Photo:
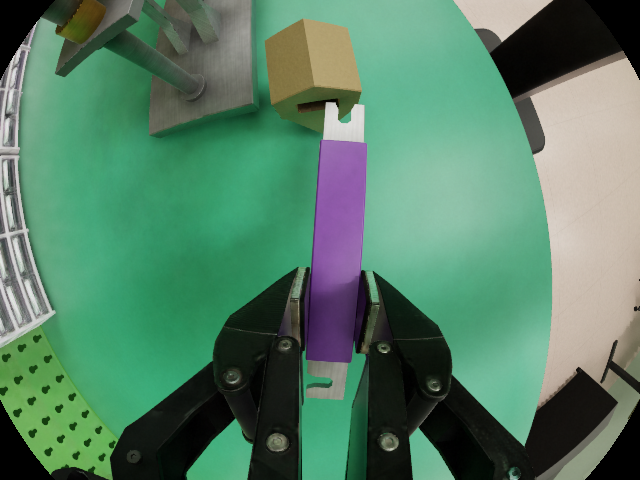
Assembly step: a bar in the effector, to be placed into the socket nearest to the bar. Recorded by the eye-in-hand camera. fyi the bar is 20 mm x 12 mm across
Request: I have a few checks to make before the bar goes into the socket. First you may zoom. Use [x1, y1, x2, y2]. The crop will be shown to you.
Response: [170, 0, 450, 280]
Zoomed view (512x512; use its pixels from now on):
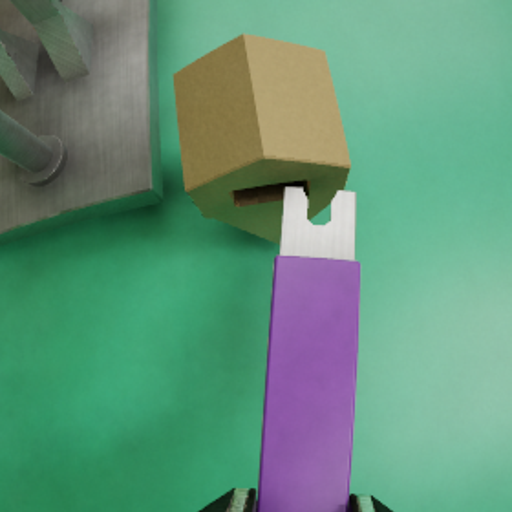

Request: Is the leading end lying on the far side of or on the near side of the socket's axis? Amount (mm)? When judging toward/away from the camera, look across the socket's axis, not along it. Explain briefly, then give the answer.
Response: Leading end at (319, 192), socket at (270, 193)
Gap along the axis ≈ 5.8 mm
Pushed straight in, it lands at (316, 172)
Its miss has a component of 14.6 px to the near side
Scale that way ≈ 1.33 px/mm
Offset = 14.6 / 1.33 = 11.0 mm
=> 11.0 mm to the near side

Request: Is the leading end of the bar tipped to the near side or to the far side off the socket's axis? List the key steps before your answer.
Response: If it were straight, the bar would be seen about 70° from end-on
It's seen about 58° from end-on
Its tail end leans 70 - 58 = 12° to the near side, so its leading end points to the far side
=> Far side

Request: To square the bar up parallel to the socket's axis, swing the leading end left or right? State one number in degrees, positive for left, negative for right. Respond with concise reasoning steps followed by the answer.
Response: Leading end at (319, 192)
50 mm back along its center line: (310, 384)
If it were straight, that would be at (348, 384)
The difference has a component of 38.9 px left
At about 4.19 px/mm, that's 38.9 / 4.19 = 9.3 mm
Its tail end leans asin(9.3 / 50) = 11° that way, so its leading end points right
=> 11

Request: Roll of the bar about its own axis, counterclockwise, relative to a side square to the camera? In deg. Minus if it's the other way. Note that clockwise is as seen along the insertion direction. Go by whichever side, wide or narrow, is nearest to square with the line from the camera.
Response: -2

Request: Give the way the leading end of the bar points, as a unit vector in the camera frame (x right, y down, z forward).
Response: [0.07, -1.00, 0.00]

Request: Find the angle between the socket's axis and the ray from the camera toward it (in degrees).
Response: 69

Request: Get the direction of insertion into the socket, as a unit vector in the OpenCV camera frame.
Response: [-0.14, -0.98, -0.17]
